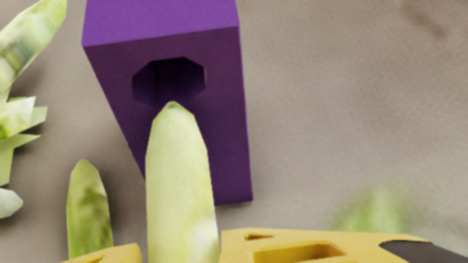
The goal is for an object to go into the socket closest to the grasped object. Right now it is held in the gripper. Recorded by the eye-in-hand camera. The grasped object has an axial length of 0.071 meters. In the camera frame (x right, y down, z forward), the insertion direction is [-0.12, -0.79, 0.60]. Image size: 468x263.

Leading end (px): (171, 103)
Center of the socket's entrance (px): (168, 83)
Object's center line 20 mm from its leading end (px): (178, 184)
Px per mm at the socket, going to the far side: 3.2
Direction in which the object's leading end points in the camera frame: [-0.13, -0.86, 0.50]
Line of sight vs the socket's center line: 46.4°
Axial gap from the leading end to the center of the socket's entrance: 1.0 mm
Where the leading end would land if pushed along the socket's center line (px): (171, 100)
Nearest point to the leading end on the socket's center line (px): (168, 87)
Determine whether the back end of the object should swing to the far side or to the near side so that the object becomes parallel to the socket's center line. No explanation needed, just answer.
Near side
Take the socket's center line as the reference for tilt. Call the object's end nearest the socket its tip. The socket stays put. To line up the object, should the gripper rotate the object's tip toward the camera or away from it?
Rotate the tip 6.5° away from the camera.
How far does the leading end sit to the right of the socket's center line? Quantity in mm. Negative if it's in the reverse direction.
0.5
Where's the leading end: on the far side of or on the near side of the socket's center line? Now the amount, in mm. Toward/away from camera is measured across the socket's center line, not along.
5.3 mm to the far side
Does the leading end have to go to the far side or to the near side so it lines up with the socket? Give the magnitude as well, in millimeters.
5.3 mm to the near side
